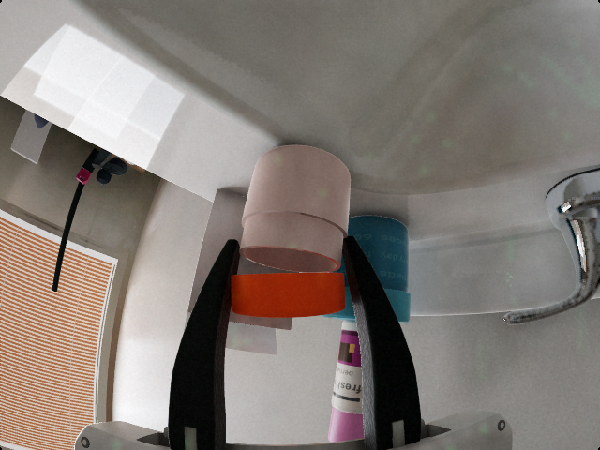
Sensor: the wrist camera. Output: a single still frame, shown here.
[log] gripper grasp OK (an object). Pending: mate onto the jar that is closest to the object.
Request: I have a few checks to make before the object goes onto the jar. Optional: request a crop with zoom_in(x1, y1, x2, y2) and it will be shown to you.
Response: zoom_in(210, 190, 400, 380)
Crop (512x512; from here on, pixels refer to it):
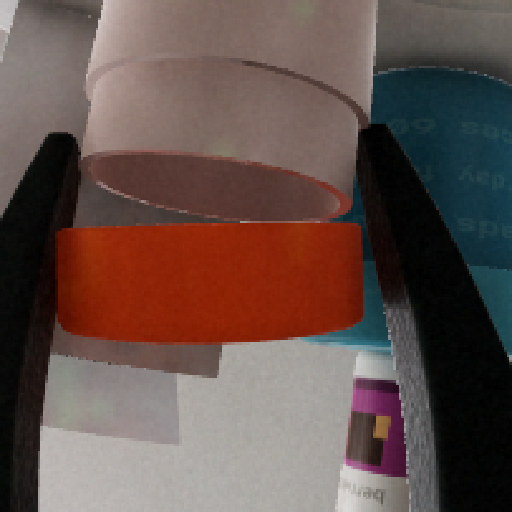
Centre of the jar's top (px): x=214, y=192
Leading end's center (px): x=208, y=230
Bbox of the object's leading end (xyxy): [57, 221, 360, 235]
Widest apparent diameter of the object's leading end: 303 px
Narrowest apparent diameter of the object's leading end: 12 px
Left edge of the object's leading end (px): x=59, y=231
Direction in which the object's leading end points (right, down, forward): [-0.03, -0.97, 0.23]
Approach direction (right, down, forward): [0.13, -0.92, 0.36]
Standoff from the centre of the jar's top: 7.0 mm
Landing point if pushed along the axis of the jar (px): x=214, y=193
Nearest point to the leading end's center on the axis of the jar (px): x=208, y=229
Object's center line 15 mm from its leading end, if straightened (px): x=196, y=312

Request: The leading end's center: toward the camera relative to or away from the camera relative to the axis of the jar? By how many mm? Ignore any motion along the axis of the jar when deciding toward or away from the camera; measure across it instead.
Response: Away, 1.0 mm

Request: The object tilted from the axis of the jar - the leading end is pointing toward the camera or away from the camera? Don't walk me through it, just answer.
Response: Toward
